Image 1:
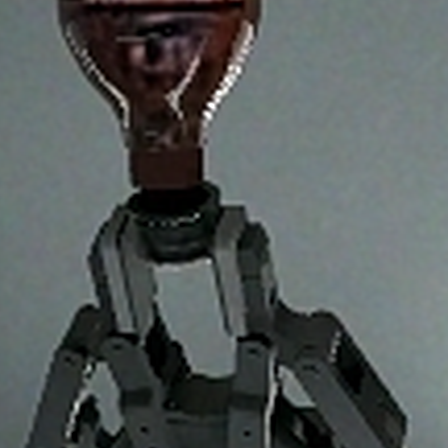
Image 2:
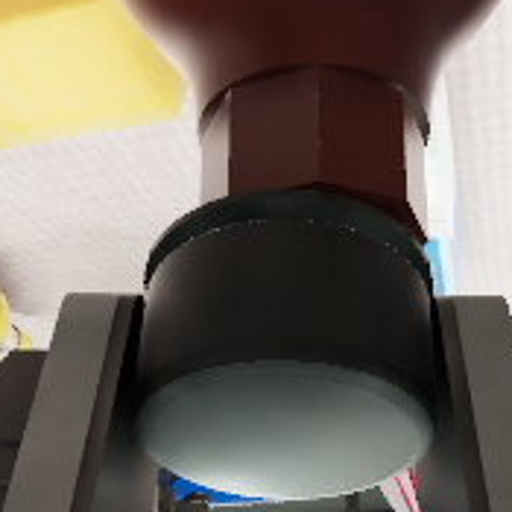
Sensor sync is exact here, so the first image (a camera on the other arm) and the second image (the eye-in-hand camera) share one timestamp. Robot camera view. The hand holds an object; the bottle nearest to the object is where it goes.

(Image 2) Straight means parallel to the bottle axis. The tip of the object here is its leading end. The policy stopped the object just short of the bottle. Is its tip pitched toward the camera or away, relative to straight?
Its tip is pitched away from the camera.

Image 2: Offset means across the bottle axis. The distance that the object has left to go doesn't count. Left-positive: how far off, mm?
3 mm

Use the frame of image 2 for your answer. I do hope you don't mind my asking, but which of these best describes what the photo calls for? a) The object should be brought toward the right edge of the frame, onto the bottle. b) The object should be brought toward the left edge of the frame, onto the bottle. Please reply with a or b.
a

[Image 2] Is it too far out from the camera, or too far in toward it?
Too far out from the camera, 2 mm.

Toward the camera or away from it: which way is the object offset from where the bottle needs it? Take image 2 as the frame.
Away
